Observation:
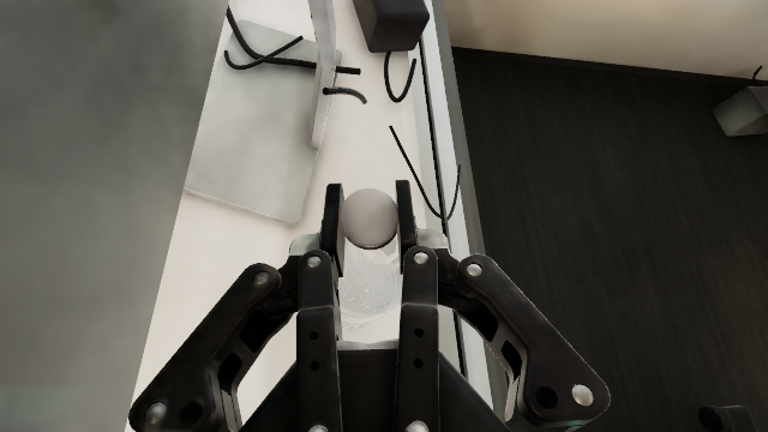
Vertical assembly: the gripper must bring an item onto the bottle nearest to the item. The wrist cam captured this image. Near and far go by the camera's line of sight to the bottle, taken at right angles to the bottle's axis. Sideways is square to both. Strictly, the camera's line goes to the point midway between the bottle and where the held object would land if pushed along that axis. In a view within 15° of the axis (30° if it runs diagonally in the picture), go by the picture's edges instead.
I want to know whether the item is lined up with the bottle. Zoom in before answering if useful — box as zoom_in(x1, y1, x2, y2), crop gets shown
zoom_in(340, 140, 480, 280)
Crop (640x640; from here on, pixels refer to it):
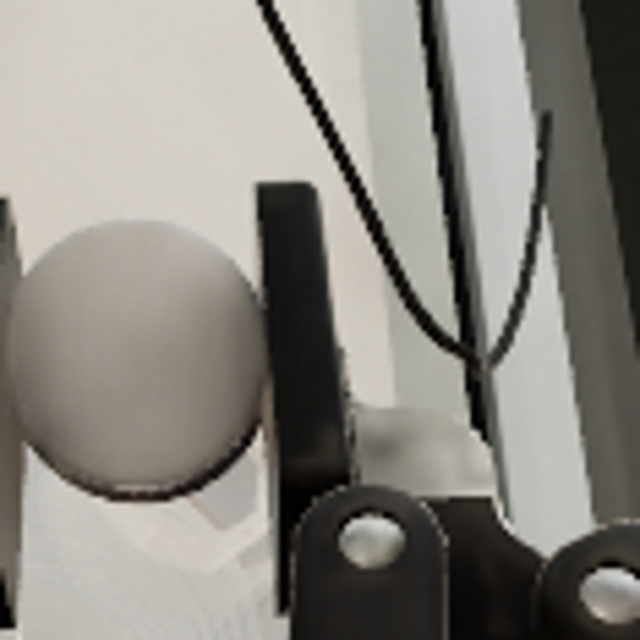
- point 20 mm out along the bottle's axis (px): [249, 380]
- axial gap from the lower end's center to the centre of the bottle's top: 6.6 mm
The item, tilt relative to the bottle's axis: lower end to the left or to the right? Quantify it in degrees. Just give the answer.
4 degrees right
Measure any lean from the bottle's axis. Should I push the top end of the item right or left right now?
Right
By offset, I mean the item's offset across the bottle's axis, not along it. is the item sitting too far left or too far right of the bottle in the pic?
too far left
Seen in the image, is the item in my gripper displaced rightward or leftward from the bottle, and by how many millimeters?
Leftward, 9.9 mm
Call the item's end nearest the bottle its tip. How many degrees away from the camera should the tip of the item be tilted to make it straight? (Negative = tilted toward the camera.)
-19°
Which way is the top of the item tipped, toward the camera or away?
toward
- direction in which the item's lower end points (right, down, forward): [0.00, 0.13, 0.99]
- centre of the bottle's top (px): [206, 446]
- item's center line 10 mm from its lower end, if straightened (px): [158, 333]
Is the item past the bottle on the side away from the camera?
Yes
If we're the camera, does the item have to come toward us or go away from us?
toward us
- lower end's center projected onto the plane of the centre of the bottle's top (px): [129, 392]
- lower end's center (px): [140, 370]
